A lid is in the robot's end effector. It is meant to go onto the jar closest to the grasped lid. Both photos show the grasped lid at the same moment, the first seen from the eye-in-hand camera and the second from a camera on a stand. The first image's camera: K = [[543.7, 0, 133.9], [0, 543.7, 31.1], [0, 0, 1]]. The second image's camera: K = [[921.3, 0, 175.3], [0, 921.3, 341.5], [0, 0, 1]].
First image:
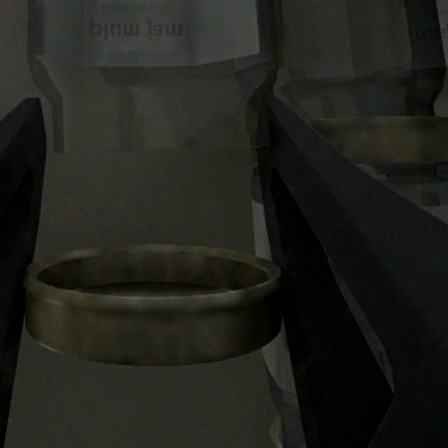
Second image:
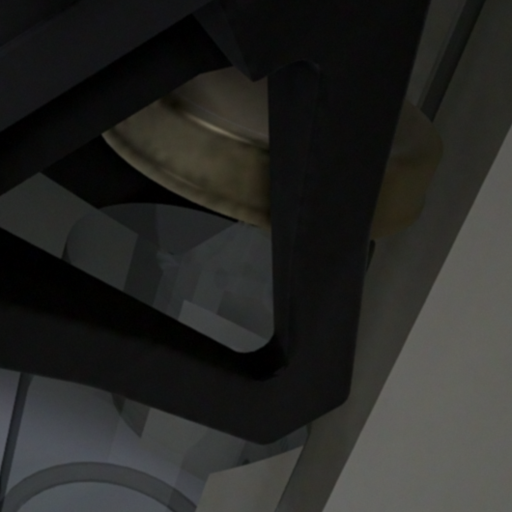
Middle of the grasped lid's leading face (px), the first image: (151, 265)
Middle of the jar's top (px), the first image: (161, 150)
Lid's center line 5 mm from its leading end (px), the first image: (152, 293)
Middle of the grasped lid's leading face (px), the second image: (258, 150)
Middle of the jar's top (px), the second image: (198, 267)
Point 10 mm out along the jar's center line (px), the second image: (216, 210)
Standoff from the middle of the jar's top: 21 mm
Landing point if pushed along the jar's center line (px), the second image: (216, 277)
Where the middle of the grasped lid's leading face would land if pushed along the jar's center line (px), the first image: (148, 150)
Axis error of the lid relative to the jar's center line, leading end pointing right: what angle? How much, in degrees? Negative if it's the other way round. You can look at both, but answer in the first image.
1.2
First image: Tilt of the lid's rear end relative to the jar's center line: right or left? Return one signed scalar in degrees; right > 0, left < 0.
-1.2
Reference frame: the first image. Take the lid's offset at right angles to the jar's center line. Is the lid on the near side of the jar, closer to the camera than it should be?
No
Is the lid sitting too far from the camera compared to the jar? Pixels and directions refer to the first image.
Yes
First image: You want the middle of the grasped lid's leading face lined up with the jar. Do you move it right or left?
Right
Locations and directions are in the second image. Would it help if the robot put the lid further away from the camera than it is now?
Yes
